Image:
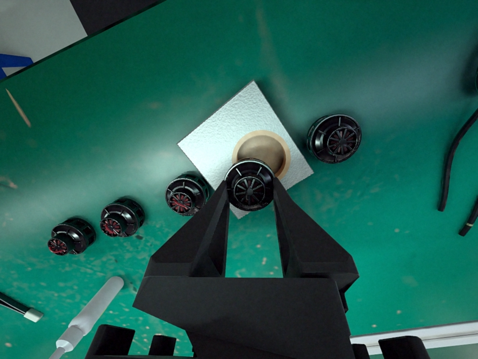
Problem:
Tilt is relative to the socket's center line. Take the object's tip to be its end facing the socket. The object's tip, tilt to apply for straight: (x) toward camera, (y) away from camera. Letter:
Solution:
x

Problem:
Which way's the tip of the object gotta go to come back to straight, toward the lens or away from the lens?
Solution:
Toward

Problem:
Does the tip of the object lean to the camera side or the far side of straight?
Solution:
It leans to the far side, by 4°.

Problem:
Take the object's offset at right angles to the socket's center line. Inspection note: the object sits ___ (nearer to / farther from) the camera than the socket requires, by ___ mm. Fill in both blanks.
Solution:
Farther from, 15 mm

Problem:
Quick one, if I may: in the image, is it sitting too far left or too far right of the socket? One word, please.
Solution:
left

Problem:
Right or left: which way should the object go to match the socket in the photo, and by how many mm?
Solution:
Right, 9 mm
